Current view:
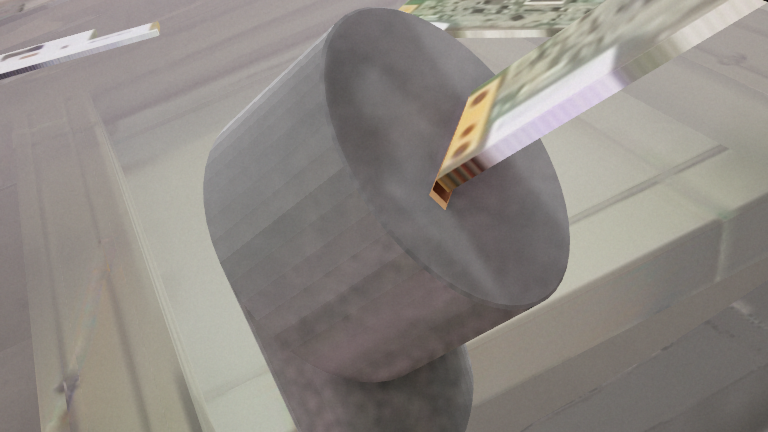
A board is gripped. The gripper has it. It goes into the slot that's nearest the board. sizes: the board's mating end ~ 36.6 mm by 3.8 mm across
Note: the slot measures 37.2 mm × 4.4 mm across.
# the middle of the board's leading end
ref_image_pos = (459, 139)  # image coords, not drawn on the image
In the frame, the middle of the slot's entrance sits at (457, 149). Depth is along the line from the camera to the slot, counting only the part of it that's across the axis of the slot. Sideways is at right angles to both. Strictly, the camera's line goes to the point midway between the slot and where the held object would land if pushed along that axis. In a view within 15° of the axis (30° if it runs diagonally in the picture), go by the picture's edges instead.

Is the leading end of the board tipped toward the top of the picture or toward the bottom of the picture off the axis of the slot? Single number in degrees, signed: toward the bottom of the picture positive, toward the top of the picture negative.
-3
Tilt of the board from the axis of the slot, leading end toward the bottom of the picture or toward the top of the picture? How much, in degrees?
up, 3 deg
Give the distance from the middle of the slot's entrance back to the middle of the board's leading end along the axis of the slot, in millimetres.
1.3 mm
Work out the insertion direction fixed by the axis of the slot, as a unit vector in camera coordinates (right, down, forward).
[-0.65, 0.46, 0.60]
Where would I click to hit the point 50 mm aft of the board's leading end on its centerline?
(647, 19)
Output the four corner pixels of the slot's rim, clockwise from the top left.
(467, 101), (480, 113), (446, 203), (432, 189)
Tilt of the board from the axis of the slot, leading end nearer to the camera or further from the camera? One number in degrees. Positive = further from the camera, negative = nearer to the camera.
0
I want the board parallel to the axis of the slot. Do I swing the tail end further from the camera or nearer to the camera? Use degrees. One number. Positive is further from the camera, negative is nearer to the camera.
0
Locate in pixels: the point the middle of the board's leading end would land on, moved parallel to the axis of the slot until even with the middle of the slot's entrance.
(455, 142)
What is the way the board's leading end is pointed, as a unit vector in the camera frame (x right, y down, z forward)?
[-0.69, 0.42, 0.59]
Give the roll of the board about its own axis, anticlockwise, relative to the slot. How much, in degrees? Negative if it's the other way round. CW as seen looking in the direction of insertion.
1
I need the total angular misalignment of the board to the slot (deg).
3 deg
